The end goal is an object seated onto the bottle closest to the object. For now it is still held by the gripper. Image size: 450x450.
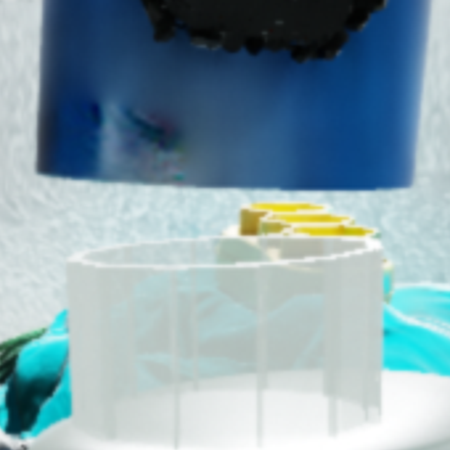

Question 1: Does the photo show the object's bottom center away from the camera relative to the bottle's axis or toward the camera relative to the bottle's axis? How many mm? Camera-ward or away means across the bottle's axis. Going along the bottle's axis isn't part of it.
Hard to tell from this view: probably between 6 mm toward and 6 mm away. I'd look again from closer, or from another side.

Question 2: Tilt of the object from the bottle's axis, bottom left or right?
Left

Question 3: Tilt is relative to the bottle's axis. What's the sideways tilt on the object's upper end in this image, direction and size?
Right, 5°

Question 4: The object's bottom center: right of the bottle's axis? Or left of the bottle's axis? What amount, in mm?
0 mm

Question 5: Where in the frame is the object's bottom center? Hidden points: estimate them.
x=220, y=178

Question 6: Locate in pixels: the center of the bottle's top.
x=222, y=249

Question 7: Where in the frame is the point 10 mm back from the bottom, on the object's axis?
x=227, y=77

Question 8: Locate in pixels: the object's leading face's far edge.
x=220, y=170

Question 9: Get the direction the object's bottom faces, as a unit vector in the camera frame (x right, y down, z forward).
[-0.03, 0.97, 0.25]

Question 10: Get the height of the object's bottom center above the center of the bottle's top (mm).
7 mm

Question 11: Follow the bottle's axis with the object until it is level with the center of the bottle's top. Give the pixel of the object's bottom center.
x=221, y=249

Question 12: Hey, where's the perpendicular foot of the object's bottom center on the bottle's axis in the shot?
x=221, y=178

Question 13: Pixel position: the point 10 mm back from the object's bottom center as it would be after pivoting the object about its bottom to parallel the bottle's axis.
x=219, y=77
